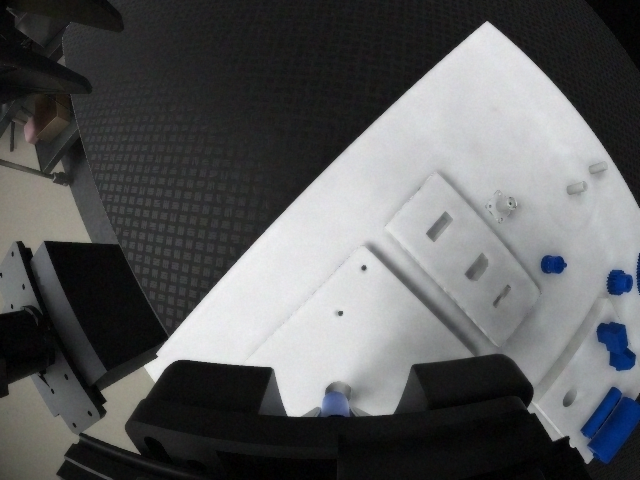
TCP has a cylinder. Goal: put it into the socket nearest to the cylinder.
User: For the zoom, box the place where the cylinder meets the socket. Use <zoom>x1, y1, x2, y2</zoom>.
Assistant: <zoom>290, 350, 390, 450</zoom>
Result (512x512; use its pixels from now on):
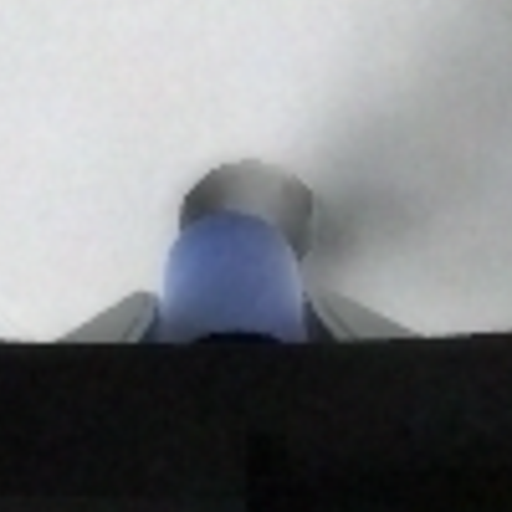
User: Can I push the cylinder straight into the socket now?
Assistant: No. Tilt the cylinder's tail end 13 degrees further from the camera, pivoting on its leading end. Shift the cylinder 3 mm to the right and 5 mm nearer to the camera. Then slide it straight in.
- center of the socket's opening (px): (249, 222)
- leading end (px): (230, 271)
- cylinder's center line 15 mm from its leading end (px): (231, 306)
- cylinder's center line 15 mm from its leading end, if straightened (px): (231, 333)
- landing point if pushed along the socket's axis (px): (229, 254)
